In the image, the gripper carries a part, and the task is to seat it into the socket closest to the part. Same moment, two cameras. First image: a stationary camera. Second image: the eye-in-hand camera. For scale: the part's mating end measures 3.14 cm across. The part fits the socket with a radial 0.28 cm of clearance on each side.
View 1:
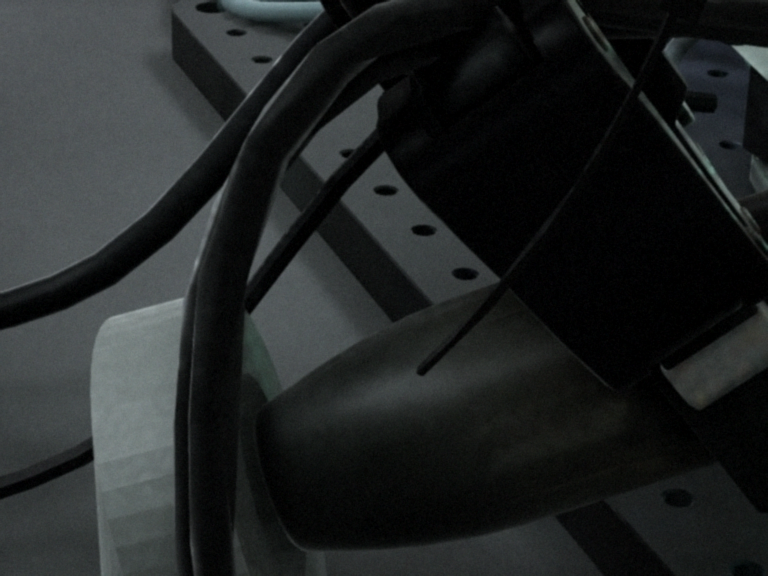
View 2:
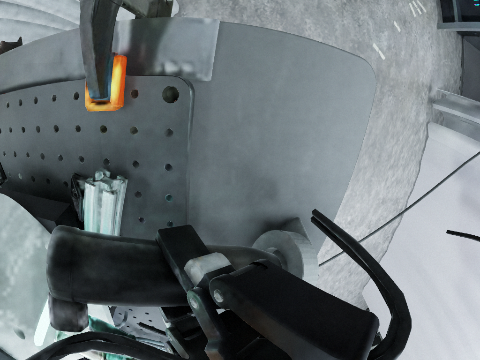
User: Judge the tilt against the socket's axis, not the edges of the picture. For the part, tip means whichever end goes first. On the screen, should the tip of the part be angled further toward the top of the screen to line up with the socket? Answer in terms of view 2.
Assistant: No
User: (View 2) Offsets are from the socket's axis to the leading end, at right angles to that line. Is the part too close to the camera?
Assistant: Yes.
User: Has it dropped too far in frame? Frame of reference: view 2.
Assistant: No
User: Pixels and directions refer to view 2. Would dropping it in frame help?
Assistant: Yes
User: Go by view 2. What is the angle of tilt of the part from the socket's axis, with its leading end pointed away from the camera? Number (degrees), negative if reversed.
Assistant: 0
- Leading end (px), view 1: (277, 481)
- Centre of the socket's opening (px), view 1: (272, 479)
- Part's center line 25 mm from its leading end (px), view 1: (418, 434)
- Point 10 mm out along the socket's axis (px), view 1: (329, 465)
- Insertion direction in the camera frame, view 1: [-0.96, 0.25, 0.12]
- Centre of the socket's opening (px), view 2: (270, 269)
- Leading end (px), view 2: (271, 269)
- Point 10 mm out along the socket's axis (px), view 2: (261, 270)
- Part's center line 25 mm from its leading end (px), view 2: (247, 271)
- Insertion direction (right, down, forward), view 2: [0.81, 0.25, 0.52]
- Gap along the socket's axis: 1.2 mm
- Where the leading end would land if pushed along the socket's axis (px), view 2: (273, 269)
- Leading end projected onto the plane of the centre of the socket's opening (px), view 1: (270, 483)
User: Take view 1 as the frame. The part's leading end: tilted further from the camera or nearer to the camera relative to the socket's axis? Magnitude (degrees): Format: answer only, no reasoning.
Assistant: 0°
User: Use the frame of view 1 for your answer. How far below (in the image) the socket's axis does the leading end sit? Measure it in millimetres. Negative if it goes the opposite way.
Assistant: +0.5
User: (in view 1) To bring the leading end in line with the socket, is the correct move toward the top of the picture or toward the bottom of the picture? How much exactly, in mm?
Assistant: 0.5 mm up
